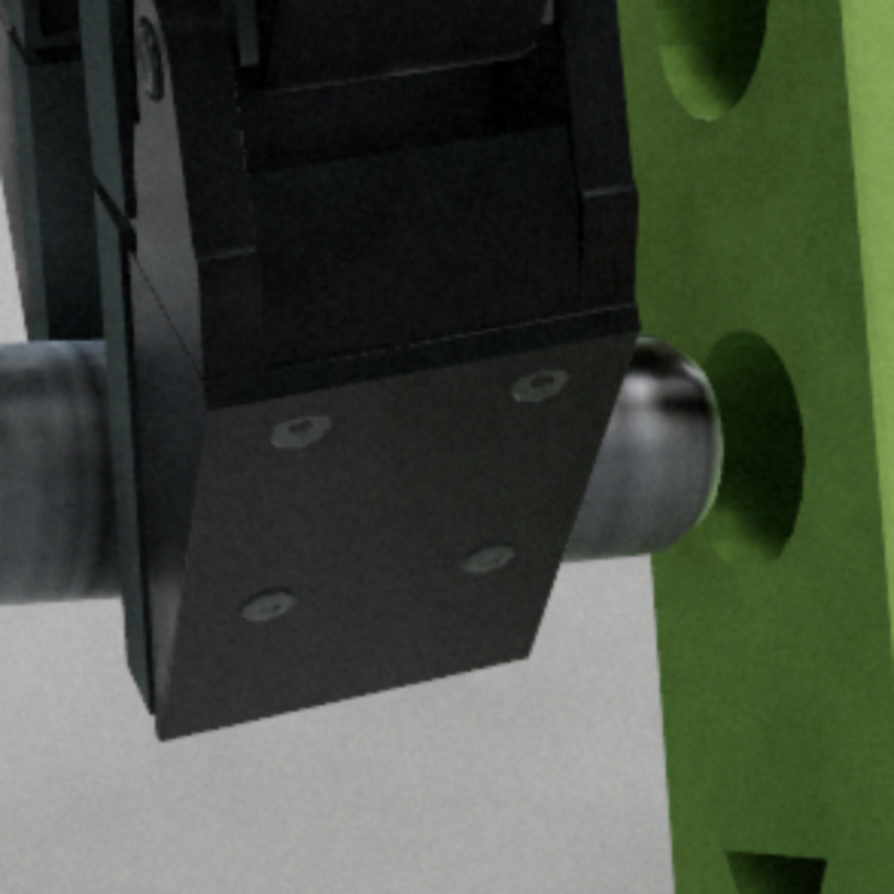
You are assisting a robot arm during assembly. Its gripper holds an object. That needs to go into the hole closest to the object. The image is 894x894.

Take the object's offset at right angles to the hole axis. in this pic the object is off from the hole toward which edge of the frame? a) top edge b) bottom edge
a

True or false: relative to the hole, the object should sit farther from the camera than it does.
True

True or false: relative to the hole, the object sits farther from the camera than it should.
False
